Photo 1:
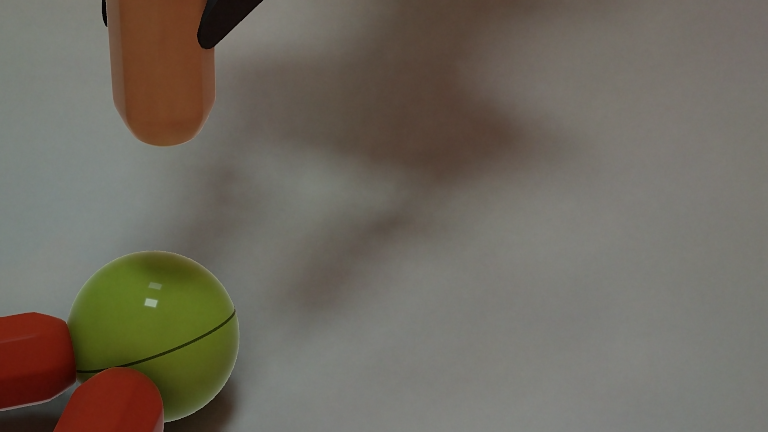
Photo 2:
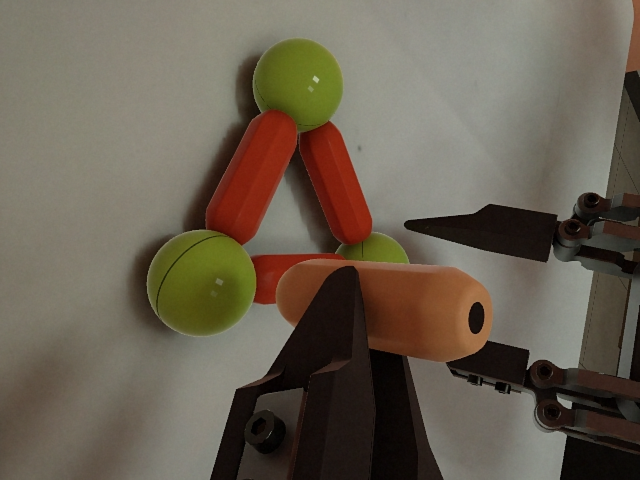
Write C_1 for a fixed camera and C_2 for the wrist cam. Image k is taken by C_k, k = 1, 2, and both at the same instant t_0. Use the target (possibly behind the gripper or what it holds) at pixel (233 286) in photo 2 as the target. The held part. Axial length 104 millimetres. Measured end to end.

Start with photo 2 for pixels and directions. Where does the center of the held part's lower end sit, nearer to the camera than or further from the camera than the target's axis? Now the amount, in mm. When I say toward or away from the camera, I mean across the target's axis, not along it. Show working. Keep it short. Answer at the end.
Photo 2: leading end at (231, 285), target at (233, 286)
Photo 1: leading end at (171, 246), target at (150, 268)
Let g be the gap along the axis, d the offset away from photo 2's camera, and s the offset downward in photo 2
s ≈ -0.1 mm
In photo 2 it looks -0.5 mm out along the axis: 0.58 g + 0.82 d = -0.5
In photo 1 it looks 4.2 mm out along the axis: 0.8 g - 0.04 d + 0.6 s = 4.2
Solving: g = 5.1 mm, d = -4.2 mm
Answer: nearer, 4.2 mm

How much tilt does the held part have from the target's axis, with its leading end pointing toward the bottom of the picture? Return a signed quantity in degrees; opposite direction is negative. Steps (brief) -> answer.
Leading end at (231, 285)
50 mm back along its center line: (364, 303)
If it were straight, that would be at (362, 298)
The difference has a component of 4.4 px toward the bottom of the picture
At about 4.54 px/mm, that's 4.4 / 4.54 = 1.0 mm
Its rear end leans asin(1.0 / 50) = 1° that way, so its leading end points toward the top of the picture
Answer: -1

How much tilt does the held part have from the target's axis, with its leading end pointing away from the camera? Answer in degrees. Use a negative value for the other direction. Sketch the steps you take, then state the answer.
If it were straight, the held part would be seen about 35° from end-on
It's seen about 36° from end-on
Its rear end leans 36 - 35 = 1° further from the camera, so its leading end points nearer to the camera
Answer: -1
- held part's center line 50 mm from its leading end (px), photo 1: (161, 17)
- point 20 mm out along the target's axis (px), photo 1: (148, 183)
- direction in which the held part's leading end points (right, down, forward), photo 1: [-0.03, 0.82, 0.57]
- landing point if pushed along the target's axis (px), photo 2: (222, 284)
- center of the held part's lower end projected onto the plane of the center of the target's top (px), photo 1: (172, 266)

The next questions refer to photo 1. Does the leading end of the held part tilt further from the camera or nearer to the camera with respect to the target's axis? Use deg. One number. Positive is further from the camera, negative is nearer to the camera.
-1
